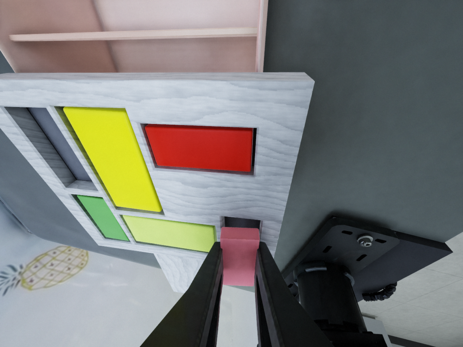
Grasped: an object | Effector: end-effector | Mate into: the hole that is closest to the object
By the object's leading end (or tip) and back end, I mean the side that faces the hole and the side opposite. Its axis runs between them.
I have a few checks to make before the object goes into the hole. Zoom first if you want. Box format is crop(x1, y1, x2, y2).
crop(200, 190, 300, 290)
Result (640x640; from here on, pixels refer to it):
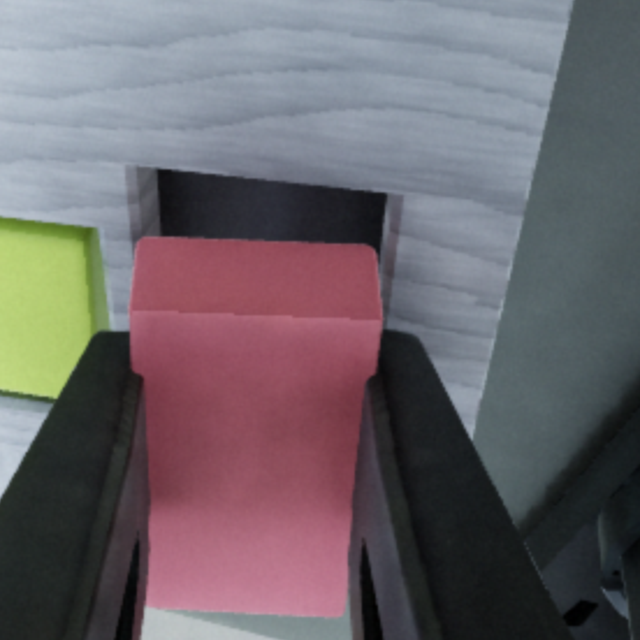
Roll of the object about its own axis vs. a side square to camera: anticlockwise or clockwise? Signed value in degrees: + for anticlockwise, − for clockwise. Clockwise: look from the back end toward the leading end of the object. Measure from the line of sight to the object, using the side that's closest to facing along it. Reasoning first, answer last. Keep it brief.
Across its leading end, its midline runs from [143, 397] to [356, 407]
Square to the camera, that would run from [143, 398] to [356, 406]
So it's rolled about 1° clockwise
Answer: -1
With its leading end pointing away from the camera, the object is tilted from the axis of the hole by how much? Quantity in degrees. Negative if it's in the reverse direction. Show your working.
Leading end at [249, 402]
10 mm back along its center line: [248, 512]
If it were straight, that would be at [235, 517]
The difference has a component of 5.4 px nearer to the camera
At about 5.7 px/mm, that's 5.4 / 5.7 = 0.9 mm
Its back end leans asin(0.9 / 10) = 5° that way, so its leading end points further from the camera
Answer: +5
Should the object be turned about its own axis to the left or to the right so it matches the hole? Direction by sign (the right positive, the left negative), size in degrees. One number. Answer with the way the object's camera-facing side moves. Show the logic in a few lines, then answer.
Across its leading end, its midline runs from [143, 397] to [356, 407]
Matched to the hole, that would run from [143, 398] to [356, 406]
So it's rolled about 1° to the right
Answer: -1
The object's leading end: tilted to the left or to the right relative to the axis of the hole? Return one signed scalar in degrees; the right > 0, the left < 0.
-6
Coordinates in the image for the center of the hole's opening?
[259, 342]
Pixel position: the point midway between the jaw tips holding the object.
[252, 374]
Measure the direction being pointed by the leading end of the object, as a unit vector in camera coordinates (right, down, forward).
[0.05, -0.53, 0.85]
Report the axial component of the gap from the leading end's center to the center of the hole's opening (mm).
6.0 mm
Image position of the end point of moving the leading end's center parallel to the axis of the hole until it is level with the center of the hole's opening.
[257, 341]
